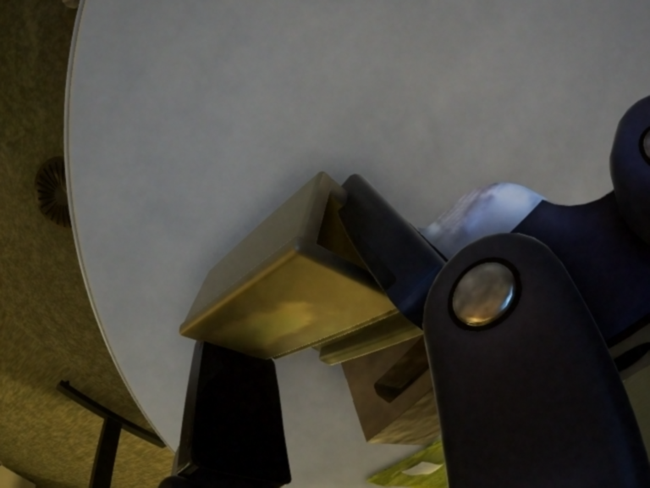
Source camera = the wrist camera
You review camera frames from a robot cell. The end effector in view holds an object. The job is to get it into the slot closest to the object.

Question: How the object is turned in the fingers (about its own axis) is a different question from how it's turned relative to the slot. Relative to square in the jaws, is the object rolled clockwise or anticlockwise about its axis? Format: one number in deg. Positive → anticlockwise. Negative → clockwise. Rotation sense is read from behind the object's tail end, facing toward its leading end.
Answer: -24.7

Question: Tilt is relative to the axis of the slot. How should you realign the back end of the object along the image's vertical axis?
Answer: Tilt it down

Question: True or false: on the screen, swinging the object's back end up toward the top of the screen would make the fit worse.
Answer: True

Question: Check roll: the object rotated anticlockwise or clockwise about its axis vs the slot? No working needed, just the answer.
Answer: Clockwise

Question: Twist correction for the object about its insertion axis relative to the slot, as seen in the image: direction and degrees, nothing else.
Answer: counterclockwise 24.3°

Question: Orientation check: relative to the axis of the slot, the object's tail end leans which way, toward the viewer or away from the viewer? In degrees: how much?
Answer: Toward, 0.7°
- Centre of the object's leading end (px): [382, 337]
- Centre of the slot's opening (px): [426, 350]
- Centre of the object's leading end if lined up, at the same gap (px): [383, 335]
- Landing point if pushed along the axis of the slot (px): [425, 352]
